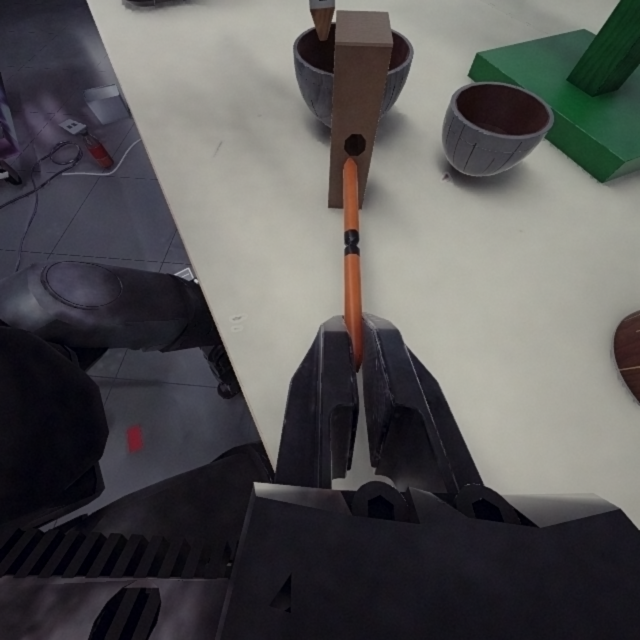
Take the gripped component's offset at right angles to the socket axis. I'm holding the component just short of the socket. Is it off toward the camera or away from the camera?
It's off away from the camera.
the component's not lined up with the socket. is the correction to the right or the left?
to the right
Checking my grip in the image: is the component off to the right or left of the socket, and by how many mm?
Left, 3 mm
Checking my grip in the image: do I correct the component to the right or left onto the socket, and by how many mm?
Right, 3 mm
